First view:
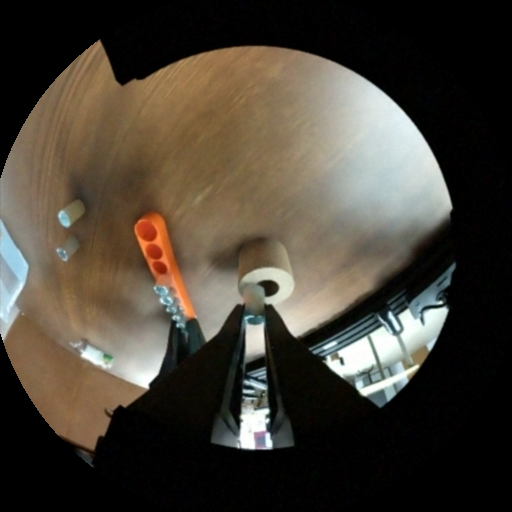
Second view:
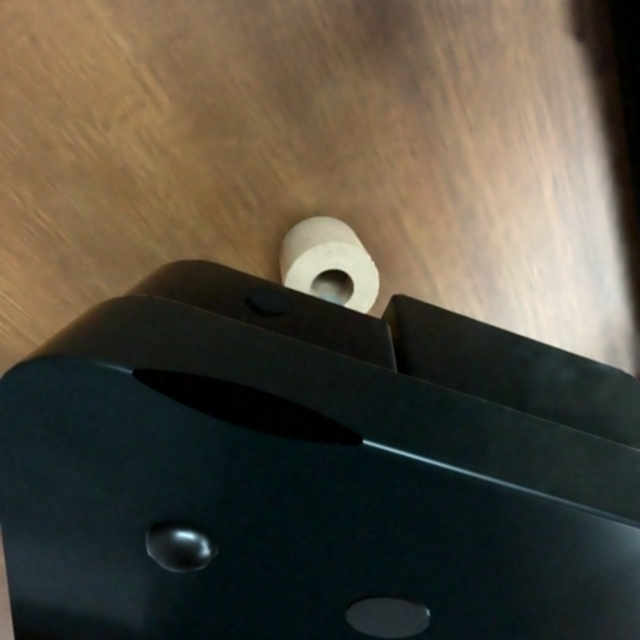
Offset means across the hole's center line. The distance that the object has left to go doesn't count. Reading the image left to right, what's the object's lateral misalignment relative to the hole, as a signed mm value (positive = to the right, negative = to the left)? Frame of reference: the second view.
-4.4 mm

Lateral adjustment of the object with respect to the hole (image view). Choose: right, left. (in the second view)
Right

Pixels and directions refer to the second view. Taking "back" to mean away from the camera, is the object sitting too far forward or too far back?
too far back

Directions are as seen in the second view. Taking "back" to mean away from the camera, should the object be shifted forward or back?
forward
